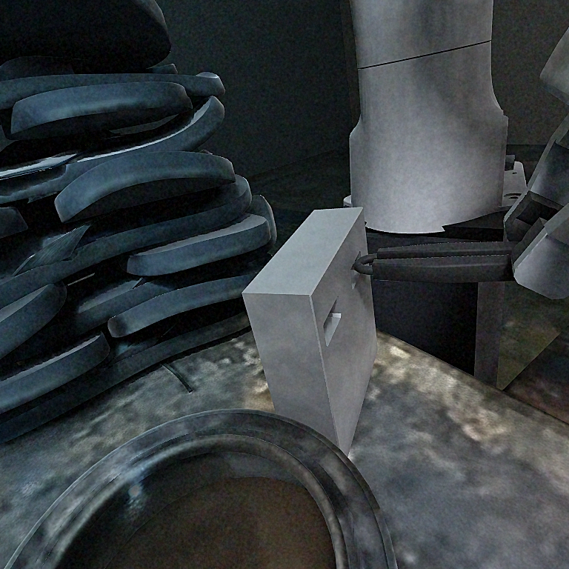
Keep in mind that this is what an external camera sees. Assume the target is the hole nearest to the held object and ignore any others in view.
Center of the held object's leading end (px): (353, 264)
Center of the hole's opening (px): (356, 269)
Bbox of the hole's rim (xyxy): [349, 249, 362, 291]
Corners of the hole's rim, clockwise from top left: (360, 249), (362, 268), (352, 291), (349, 270)
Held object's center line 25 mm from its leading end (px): (413, 263)
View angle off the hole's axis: 76°
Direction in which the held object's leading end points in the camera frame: [-0.91, 0.00, 0.42]
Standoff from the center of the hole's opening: 1 mm
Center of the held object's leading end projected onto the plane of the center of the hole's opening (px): (351, 264)
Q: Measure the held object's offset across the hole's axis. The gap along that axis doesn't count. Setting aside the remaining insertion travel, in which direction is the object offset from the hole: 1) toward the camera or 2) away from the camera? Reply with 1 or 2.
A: 1
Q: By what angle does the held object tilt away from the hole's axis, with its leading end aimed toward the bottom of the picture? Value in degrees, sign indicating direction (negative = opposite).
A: 1
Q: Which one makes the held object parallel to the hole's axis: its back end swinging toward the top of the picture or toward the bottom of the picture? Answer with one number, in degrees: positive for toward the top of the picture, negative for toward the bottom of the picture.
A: -1
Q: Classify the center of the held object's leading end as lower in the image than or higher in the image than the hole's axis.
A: Higher
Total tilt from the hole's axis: 1°
